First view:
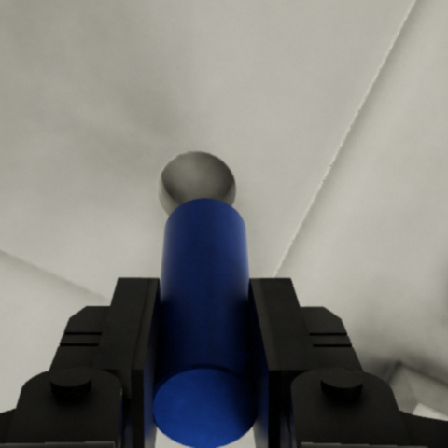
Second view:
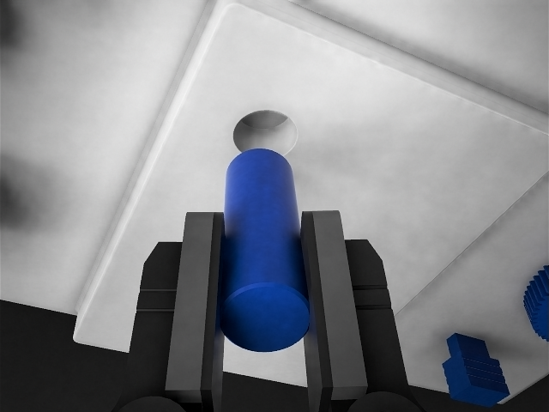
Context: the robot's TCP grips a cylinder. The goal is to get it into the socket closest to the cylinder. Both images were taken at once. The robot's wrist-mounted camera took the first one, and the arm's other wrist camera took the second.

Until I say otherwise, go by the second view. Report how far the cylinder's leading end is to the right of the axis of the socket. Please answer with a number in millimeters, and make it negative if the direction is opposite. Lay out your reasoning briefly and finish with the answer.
Leading end at [259, 177], socket at [265, 136]
Gap along the axis ≈ 19.4 mm
Pushed straight in, it lands at [257, 126]
Its miss has a component of 7.8 px left
Scale that way ≈ 3.81 px/mm
Offset = 7.8 / 3.81 = 2.0 mm
Answer: -2.0
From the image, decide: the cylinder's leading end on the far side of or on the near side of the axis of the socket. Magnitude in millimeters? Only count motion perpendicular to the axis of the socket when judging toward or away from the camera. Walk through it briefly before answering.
The second view: leading end at [259, 177], socket at [265, 136]
The first view: leading end at [205, 232], socket at [196, 189]
Let g be the gap along the axis, d the offset away from the second view's camera, and s the offset to the right in the second view
s ≈ -2.0 mm
In the second view it looks 9.7 mm out along the axis: 0.64 g + 0.77 d + 0.01 s = 9.7
In the first view it looks 8.3 mm out along the axis: 0.27 g - 0.96 d + 0.13 s = 8.3
Solving: g = 19.4 mm, d = -3.5 mm
Answer: 3.5 mm to the near side
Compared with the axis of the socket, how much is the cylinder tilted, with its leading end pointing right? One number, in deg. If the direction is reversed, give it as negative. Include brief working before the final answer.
Leading end at [259, 177]
30 mm back along its center line: [262, 253]
If it were straight, that would be at [264, 278]
The difference has a component of 0.0 px right
At about 4.97 px/mm, that's 0.0 / 4.97 = 0.0 mm
Its back end leans asin(0.0 / 30) = 0° that way
Answer: 0
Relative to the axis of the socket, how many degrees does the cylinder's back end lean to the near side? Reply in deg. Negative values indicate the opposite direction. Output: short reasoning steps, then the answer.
If it were straight, the cylinder would be seen about 43° from end-on
It's seen about 30° from end-on
Its back end leans 43 - 30 = 13° to the near side, so its leading end points to the far side
Answer: 13
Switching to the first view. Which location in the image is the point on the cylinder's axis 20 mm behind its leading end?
[204, 292]
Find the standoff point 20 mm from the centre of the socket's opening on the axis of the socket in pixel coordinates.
[193, 216]
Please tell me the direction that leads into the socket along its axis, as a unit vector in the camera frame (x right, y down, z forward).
[0.04, -0.18, 0.98]
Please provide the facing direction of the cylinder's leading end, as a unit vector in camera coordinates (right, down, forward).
[0.03, -0.41, 0.91]
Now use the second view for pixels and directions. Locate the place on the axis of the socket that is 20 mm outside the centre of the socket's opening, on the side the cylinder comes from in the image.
[268, 189]
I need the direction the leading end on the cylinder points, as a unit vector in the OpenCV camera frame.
[-0.04, -0.54, 0.84]
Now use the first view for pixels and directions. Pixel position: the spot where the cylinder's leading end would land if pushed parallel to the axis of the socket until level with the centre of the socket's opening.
[206, 204]
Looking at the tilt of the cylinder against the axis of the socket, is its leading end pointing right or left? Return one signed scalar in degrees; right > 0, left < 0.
-1
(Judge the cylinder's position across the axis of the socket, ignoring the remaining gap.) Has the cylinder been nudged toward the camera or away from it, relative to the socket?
Away from it
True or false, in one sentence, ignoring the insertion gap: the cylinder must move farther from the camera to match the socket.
False, it must not move farther from the camera.
